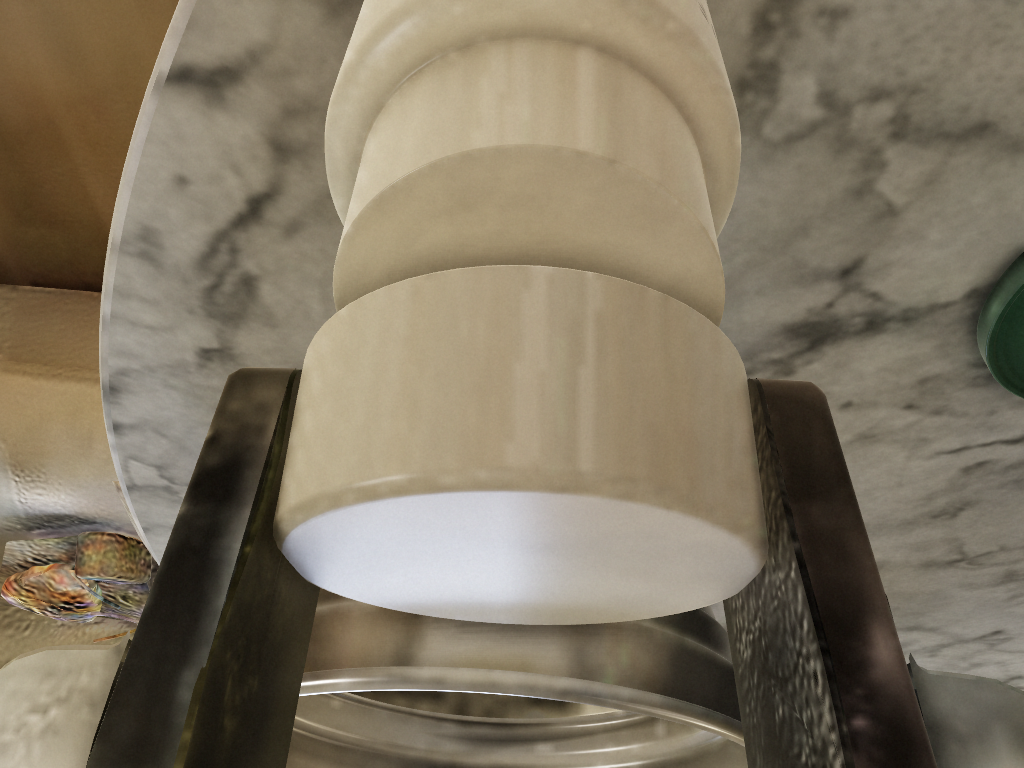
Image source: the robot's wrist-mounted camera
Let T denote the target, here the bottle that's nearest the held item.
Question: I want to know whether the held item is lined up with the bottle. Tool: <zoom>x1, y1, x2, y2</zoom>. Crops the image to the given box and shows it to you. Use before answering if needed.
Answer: <zoom>220, 20, 850, 650</zoom>
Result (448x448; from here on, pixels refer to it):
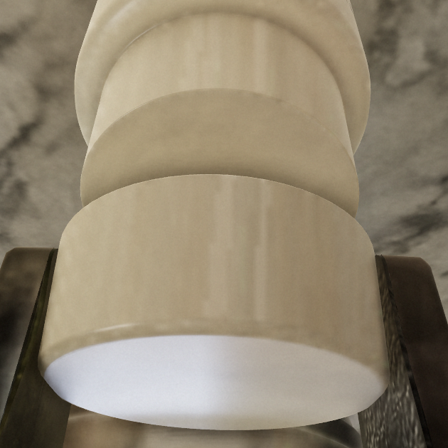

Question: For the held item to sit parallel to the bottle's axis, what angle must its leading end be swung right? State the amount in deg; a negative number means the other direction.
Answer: 0

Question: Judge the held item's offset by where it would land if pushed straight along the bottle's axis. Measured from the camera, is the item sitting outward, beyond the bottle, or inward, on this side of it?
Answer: Outward

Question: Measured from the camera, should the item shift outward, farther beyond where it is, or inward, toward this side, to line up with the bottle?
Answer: Inward

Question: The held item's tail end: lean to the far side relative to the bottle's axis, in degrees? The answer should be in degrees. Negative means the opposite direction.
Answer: 10

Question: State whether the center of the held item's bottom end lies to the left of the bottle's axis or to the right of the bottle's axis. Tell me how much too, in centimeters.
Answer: 0.0 cm
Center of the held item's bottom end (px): (216, 270)
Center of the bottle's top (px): (219, 212)
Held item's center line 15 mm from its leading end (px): (214, 368)
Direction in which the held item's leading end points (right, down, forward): [0.03, -0.87, 0.49]
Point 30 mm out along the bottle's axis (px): (213, 405)
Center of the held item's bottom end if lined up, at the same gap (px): (218, 245)
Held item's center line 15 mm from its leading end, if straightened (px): (213, 360)
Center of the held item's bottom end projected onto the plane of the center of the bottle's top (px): (217, 238)
